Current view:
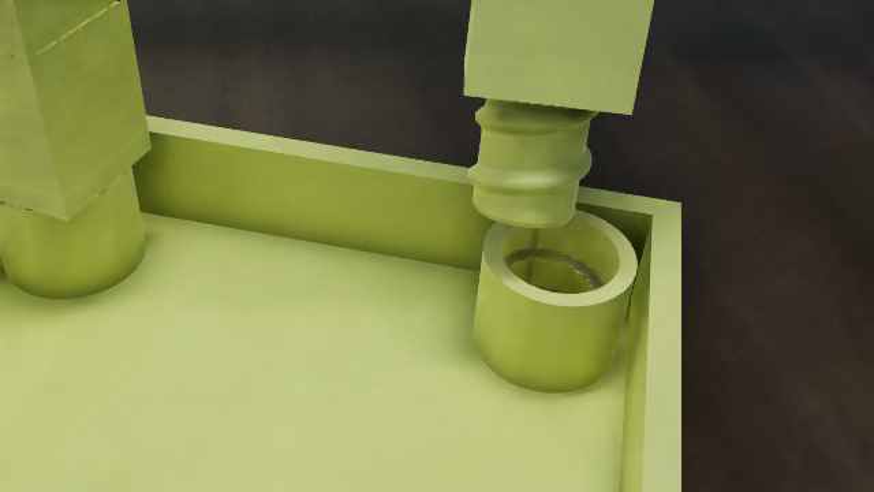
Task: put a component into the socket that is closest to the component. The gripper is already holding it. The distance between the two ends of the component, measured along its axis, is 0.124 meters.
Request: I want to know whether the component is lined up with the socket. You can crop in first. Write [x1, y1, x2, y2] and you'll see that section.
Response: [310, 10, 700, 400]
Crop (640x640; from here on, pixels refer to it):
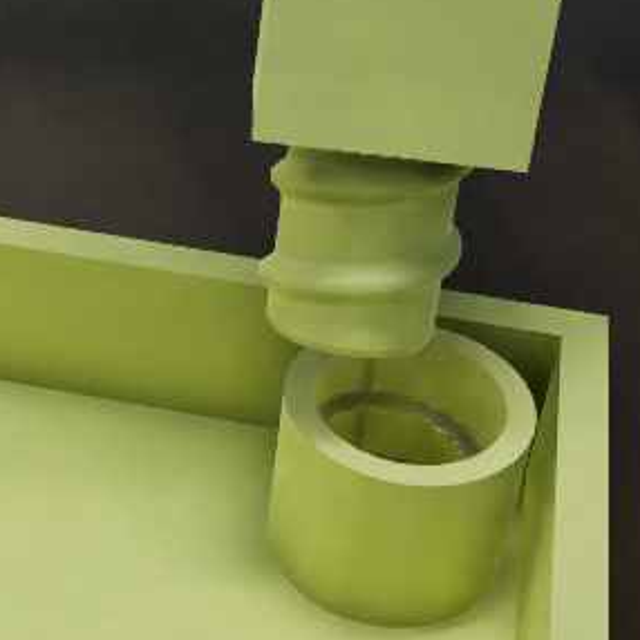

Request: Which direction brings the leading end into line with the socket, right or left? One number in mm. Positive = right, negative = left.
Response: 9

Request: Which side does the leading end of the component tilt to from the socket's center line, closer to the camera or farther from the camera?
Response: Closer

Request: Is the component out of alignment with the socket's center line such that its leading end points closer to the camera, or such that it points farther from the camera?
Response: Closer

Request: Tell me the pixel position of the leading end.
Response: (349, 327)

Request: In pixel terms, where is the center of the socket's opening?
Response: (409, 398)

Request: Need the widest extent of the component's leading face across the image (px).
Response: 168 px

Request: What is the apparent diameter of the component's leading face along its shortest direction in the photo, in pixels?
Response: 57 px

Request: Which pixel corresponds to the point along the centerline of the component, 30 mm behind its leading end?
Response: (387, 84)

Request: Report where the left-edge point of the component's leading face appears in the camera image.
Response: (266, 314)

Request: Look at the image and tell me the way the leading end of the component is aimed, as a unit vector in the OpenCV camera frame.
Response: [-0.11, 0.92, 0.39]

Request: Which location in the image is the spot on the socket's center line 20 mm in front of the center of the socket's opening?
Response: (433, 270)

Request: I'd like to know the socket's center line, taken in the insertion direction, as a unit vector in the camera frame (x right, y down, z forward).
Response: [-0.06, 0.76, 0.64]

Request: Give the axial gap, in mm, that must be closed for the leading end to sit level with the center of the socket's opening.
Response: 10 mm

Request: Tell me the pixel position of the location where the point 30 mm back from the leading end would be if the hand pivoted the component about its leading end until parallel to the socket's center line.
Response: (381, 111)

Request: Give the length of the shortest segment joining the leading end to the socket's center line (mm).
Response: 9 mm

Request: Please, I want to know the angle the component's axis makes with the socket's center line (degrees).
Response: 17°
